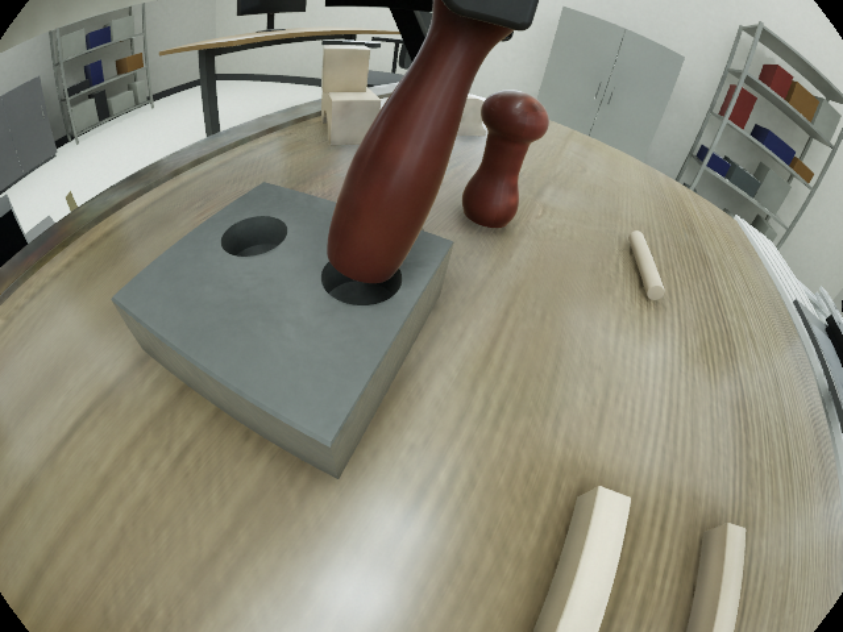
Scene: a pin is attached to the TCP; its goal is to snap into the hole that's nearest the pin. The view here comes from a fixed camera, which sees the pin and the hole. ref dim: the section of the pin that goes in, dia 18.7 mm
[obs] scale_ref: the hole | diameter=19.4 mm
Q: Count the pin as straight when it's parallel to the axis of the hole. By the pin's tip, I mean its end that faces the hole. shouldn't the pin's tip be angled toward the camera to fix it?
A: no
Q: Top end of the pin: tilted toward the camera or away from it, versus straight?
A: Away
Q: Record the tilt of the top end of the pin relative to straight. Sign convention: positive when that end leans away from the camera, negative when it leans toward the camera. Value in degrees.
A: 4°
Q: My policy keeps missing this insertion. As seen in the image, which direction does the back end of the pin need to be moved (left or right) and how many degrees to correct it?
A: Left, 16 degrees
